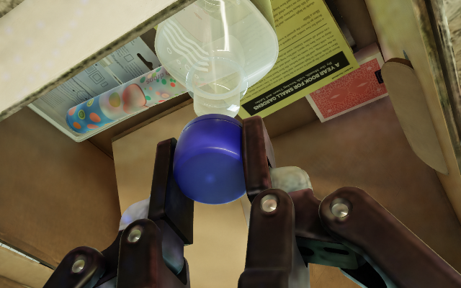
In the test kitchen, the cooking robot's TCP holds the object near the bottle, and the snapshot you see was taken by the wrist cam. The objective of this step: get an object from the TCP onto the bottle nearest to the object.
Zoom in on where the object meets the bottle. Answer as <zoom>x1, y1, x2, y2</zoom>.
<zoom>40, 0, 310, 270</zoom>
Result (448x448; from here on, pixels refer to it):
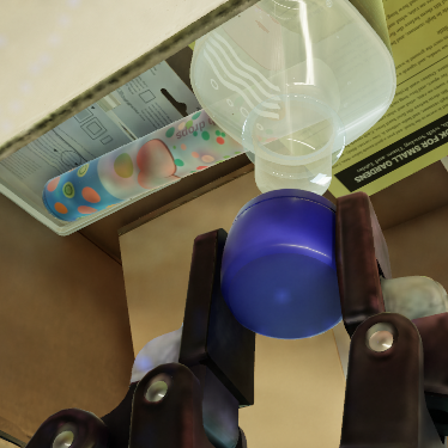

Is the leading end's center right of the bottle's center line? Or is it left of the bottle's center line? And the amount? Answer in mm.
0 mm

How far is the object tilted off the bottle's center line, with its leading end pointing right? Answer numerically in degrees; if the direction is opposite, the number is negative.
1

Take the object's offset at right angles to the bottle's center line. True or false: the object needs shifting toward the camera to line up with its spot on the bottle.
False

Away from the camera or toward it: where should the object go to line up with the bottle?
Away from it

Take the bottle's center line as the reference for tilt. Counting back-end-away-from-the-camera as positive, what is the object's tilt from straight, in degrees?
-8 degrees

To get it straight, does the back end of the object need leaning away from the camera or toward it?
Away from the camera

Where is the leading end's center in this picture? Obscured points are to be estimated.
[291, 235]

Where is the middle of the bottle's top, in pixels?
[293, 177]

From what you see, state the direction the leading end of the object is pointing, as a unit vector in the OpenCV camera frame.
[0.00, -0.63, 0.78]

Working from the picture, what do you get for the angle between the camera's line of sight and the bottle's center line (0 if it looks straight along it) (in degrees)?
42°

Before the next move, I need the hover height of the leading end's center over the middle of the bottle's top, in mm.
36 mm

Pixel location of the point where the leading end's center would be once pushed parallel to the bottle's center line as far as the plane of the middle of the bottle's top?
[292, 141]
